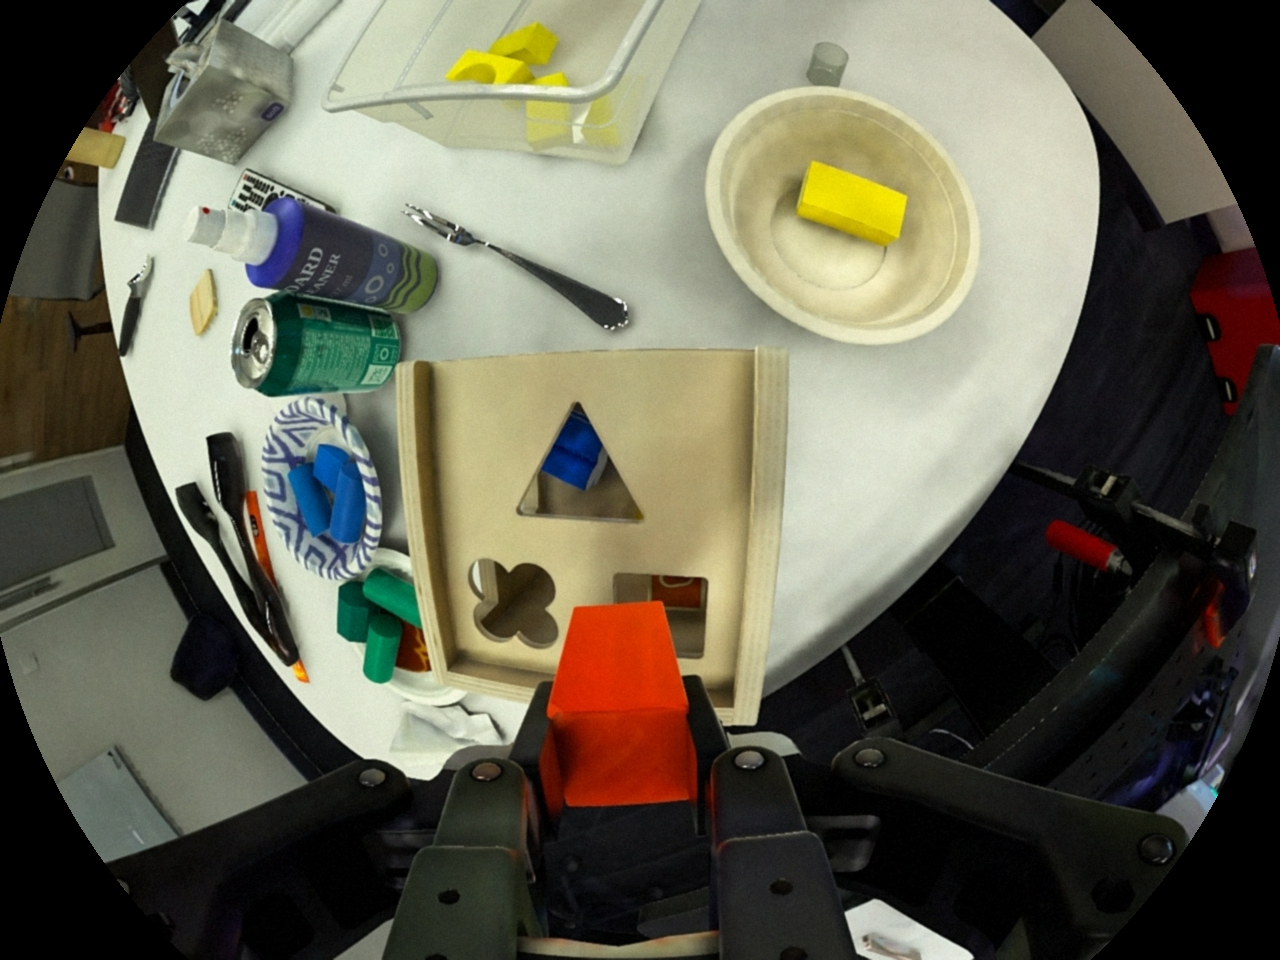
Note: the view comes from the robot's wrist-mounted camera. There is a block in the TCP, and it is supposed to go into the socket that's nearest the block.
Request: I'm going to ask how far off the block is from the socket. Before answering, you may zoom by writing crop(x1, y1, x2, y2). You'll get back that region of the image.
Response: crop(470, 490, 790, 810)
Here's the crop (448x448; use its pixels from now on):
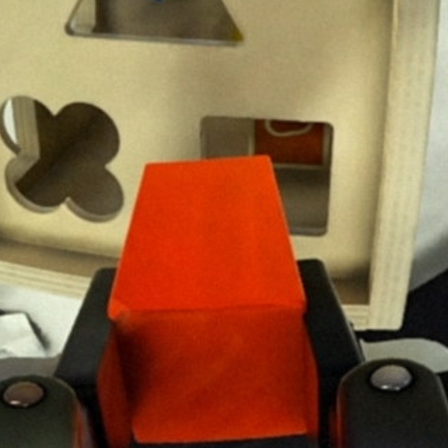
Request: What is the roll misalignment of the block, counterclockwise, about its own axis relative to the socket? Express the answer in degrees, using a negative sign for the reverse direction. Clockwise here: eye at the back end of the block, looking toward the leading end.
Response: 5
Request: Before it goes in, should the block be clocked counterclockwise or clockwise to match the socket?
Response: clockwise
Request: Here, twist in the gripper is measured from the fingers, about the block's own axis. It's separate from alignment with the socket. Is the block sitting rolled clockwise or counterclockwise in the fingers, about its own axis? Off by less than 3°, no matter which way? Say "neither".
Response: neither
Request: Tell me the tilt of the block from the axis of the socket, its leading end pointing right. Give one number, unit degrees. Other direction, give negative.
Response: -10
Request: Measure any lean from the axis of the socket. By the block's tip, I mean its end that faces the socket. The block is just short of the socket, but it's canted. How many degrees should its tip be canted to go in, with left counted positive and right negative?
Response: -10°
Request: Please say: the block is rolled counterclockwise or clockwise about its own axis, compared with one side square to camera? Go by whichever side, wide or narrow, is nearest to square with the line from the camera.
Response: counterclockwise
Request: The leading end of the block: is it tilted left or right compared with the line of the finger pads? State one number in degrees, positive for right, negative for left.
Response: 0
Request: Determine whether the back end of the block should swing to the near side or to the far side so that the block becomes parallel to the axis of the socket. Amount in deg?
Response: 8° to the far side
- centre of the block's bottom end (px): (212, 213)
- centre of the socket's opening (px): (265, 178)
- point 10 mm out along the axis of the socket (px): (260, 196)
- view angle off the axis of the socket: 29°
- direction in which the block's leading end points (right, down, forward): [-0.05, -0.10, 0.99]
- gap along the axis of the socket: 24 mm
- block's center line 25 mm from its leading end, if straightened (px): (188, 275)
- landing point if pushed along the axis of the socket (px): (229, 168)
